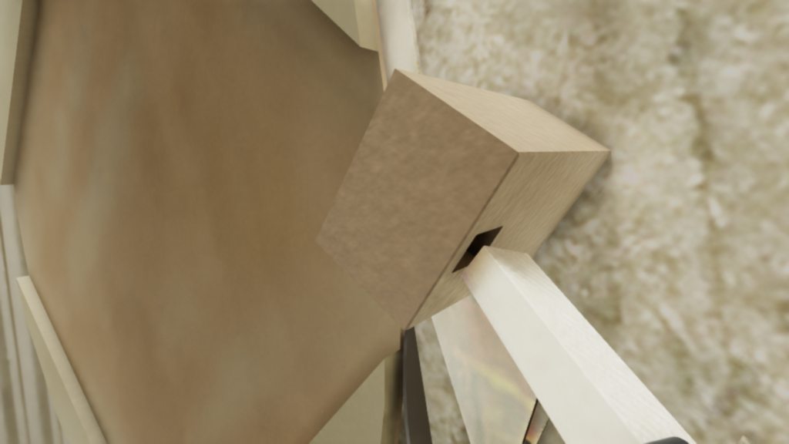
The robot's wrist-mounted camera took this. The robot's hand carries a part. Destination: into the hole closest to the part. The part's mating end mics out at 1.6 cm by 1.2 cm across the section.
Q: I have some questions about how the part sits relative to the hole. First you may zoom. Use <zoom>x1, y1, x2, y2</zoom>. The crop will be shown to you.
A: <zoom>420, 154, 710, 444</zoom>
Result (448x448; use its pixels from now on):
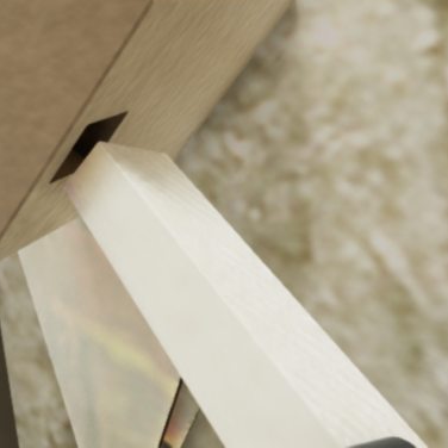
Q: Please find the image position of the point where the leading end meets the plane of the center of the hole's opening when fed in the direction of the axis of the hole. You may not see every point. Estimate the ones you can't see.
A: (88, 148)
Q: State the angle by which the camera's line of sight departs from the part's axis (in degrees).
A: 54.3°
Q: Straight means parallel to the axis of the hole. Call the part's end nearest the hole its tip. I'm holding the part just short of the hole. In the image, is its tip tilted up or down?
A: Up
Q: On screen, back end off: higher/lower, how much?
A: Lower, 11.7°
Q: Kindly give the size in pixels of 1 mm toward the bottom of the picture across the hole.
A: 5.8
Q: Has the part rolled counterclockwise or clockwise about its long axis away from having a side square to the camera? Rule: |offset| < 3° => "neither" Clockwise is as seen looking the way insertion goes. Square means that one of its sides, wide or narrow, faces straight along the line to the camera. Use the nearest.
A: counterclockwise
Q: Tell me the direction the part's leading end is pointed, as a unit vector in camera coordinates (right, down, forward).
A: [-0.33, -0.60, 0.72]
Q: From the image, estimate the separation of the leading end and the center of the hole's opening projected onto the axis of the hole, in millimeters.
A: 5.5 mm
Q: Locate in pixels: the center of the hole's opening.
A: (90, 146)
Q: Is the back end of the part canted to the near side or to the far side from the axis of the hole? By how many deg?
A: near side, 25.0°
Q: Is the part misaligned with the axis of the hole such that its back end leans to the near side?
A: yes
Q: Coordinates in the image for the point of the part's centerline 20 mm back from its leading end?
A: (179, 258)
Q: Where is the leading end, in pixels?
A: (113, 168)
